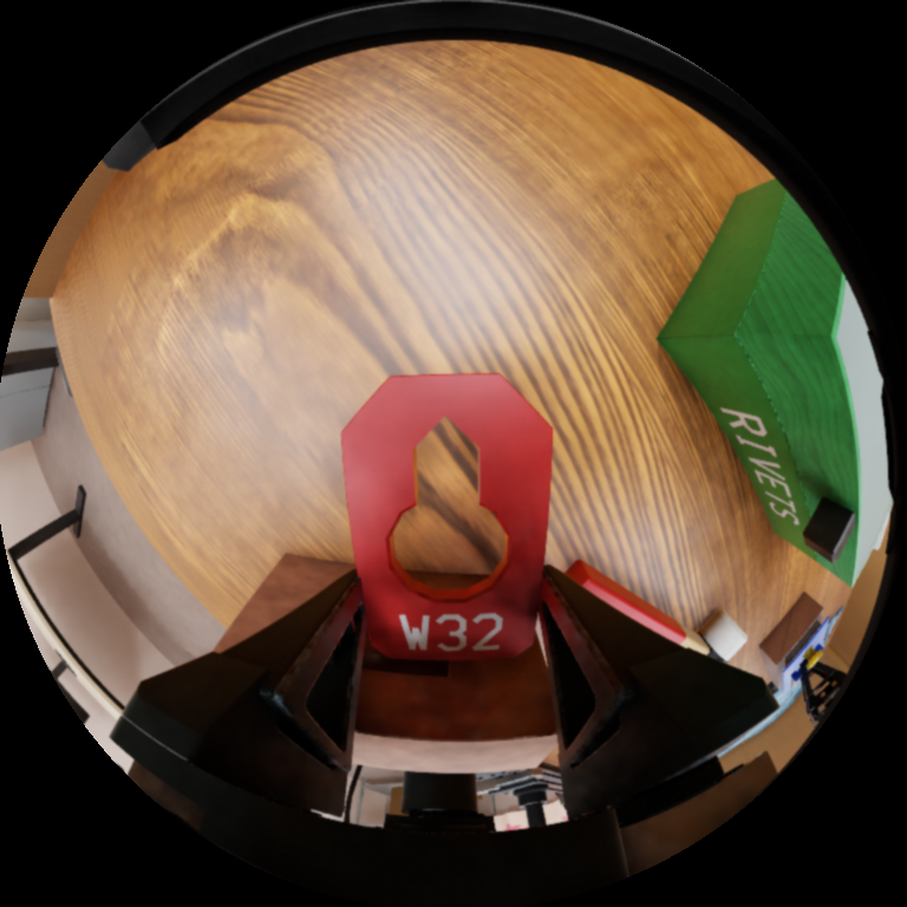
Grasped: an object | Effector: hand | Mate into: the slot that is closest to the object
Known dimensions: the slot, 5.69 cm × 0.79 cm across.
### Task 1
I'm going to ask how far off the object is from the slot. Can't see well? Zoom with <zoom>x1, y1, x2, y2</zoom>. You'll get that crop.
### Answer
<zoom>220, 280, 660, 720</zoom>
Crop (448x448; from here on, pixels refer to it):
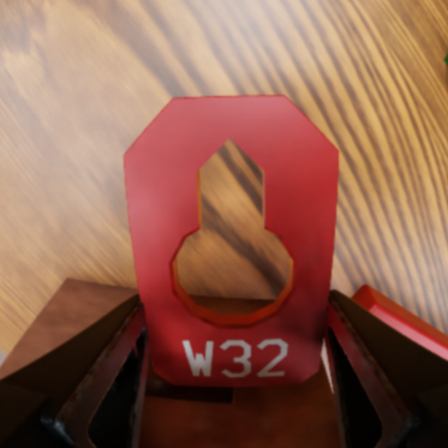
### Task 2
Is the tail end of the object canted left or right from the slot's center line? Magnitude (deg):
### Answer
5° left
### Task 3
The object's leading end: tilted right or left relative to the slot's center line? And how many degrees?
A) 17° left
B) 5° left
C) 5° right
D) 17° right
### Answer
C
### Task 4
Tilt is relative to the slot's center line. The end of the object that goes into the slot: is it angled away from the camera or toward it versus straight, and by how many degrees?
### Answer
Toward the camera, 5°
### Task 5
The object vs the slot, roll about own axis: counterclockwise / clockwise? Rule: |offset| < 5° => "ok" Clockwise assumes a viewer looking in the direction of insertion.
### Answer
ok
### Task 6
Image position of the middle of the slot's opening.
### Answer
[156, 388]
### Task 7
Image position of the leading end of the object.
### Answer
[236, 380]
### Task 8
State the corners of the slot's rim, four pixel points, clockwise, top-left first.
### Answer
[88, 368], [234, 387], [234, 403], [82, 382]
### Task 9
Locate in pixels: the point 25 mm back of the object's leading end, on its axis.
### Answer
[235, 327]
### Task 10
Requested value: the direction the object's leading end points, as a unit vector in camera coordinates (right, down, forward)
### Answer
[0.02, 0.98, 0.18]
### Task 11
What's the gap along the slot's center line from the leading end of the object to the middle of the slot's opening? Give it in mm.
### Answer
7.7 mm
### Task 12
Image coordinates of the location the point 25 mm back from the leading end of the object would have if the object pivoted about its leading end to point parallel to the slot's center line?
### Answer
[243, 332]
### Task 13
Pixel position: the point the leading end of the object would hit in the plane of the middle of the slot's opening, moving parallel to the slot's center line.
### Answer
[235, 392]
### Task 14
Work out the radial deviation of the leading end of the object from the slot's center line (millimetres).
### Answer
28.7
